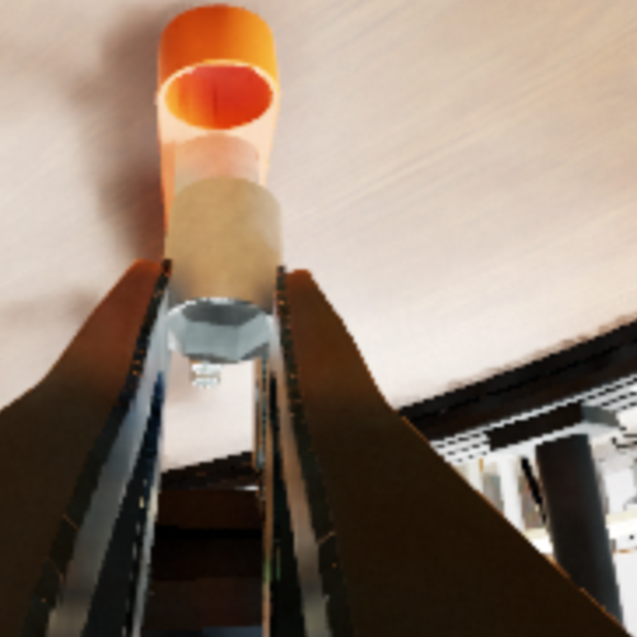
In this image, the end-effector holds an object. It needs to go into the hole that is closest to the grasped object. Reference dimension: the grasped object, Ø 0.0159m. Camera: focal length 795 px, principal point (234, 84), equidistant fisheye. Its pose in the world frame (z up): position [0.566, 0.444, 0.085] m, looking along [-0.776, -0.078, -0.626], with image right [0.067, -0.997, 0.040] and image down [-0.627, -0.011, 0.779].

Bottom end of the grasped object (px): (225, 213)
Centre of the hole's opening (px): (218, 98)
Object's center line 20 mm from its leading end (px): (220, 330)
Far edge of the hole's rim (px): (220, 129)
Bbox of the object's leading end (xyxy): [169, 173, 281, 249]
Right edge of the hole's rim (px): (272, 96)
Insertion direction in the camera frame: [-0.04, -0.78, 0.63]
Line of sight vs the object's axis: 47.0°
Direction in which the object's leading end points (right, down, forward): [0.02, -0.61, 0.79]
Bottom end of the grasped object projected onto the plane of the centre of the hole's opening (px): (221, 112)
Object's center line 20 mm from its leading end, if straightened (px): (231, 347)
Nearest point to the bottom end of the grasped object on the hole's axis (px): (222, 201)
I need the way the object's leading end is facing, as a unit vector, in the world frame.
[-0.23, -0.08, -0.97]
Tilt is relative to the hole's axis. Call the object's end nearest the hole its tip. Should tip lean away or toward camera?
toward
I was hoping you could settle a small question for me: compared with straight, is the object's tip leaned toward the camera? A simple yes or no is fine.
No
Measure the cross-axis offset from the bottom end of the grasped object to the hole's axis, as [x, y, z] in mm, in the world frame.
[3.4, 0.6, 0.0]
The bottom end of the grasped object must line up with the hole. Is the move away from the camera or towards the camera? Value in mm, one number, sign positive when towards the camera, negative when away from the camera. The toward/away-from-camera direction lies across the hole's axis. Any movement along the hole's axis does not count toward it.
3.4
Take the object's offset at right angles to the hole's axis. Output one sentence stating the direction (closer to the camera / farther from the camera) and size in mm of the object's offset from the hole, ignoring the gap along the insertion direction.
The object is 3.4 mm farther from the camera.
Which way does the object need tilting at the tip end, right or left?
Left
